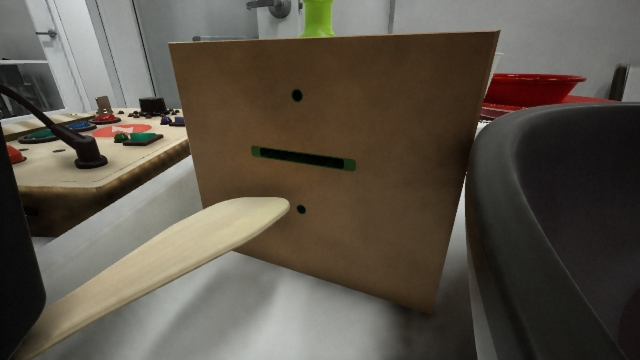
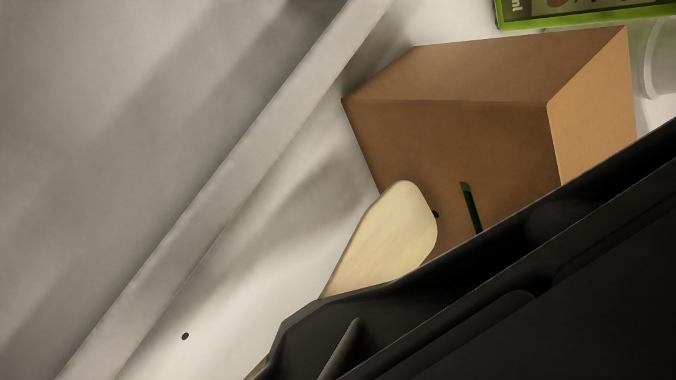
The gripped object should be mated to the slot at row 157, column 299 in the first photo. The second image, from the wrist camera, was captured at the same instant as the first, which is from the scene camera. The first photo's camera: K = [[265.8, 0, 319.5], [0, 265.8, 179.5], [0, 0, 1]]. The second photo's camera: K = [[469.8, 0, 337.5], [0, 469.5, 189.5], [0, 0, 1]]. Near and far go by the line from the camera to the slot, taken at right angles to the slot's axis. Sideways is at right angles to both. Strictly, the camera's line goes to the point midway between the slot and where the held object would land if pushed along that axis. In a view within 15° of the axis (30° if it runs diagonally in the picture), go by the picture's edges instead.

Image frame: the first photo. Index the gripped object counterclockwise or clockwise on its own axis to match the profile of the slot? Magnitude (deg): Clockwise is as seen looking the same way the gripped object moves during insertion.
Clockwise, 11 degrees

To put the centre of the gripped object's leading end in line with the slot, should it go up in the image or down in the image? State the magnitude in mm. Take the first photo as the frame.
Up, 4.0 mm

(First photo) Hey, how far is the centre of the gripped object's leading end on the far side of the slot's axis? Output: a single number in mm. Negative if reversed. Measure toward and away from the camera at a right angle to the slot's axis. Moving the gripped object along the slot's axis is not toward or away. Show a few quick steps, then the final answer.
The first photo: leading end at (262, 199), slot at (299, 157)
The second photo: leading end at (425, 203), slot at (477, 225)
Let g be the gap along the axis, d the offset away from the first photo's camera, and s the offset downward in the first photo
s ≈ 4.0 mm
In the first photo it looks 17.5 mm out along the axis: 0.55 g + 0.83 d - 0.04 s = 17.5
In the second photo it looks 5.9 mm out along the axis: 0.82 g - 0.08 d + 0.56 s = 5.9
Solving: g = 6.1 mm, d = 17.2 mm
Answer: 17.2

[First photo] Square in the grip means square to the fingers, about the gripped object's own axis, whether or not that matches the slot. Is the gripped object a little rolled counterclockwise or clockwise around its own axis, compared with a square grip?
Clockwise

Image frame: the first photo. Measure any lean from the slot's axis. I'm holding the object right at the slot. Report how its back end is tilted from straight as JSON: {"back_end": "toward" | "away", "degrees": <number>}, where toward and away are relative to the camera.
{"back_end": "toward", "degrees": 3}

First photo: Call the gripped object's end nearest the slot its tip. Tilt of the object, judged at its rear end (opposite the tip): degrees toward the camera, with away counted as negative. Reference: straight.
3°

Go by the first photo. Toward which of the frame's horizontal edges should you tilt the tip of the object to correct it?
Toward the top edge

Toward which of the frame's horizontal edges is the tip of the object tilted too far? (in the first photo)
Toward the bottom edge

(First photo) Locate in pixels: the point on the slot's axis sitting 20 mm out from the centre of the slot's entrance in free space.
(262, 182)

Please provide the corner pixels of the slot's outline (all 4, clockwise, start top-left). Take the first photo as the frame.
(259, 147), (344, 159), (343, 169), (260, 156)

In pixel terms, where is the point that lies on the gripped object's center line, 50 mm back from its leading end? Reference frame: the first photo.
(82, 307)

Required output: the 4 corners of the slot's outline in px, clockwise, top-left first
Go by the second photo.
(462, 189), (470, 191), (490, 257), (483, 255)

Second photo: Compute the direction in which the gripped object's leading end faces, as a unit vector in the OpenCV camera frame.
[0.64, -0.58, 0.51]

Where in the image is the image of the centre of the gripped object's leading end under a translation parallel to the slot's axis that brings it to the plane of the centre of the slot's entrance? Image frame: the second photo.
(436, 192)

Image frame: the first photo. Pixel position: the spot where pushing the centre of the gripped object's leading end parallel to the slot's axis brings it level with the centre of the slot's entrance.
(273, 191)

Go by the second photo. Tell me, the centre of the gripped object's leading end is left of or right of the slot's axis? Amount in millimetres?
Left, 17.4 mm

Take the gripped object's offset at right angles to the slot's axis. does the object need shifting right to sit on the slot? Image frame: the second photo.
yes

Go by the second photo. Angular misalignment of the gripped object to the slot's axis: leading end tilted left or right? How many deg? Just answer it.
Left, 3 degrees

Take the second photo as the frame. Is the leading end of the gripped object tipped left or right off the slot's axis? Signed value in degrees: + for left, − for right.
3
